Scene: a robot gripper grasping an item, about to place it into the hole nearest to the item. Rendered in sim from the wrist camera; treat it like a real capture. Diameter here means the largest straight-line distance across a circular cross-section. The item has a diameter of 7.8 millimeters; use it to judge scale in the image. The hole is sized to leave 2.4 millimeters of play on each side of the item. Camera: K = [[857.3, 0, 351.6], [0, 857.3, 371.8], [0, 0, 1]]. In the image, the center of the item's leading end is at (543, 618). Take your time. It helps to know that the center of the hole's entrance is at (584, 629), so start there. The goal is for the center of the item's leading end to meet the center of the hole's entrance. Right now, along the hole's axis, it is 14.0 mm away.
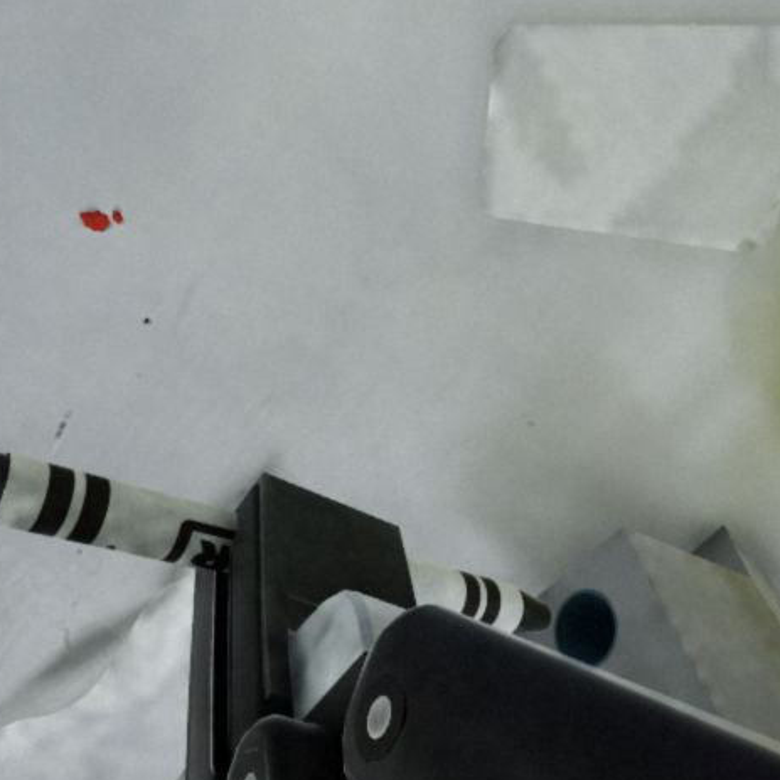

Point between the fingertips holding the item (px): (295, 544)
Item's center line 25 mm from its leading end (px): (425, 589)
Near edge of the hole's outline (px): (613, 637)
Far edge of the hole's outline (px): (557, 621)
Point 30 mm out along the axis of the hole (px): (456, 591)
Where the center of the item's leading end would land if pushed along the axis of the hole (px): (599, 634)
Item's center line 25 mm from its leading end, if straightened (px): (426, 583)
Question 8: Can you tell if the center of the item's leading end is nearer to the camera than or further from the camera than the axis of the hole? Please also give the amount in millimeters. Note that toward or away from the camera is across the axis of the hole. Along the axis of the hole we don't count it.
3.4 mm nearer
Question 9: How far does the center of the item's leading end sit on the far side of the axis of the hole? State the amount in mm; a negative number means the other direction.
-3.4
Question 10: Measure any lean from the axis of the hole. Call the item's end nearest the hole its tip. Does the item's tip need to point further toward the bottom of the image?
Yes
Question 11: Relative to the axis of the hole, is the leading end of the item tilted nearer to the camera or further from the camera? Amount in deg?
0 degrees
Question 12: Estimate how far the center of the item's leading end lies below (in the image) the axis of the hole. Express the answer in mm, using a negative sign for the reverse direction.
0.1
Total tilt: 2 degrees
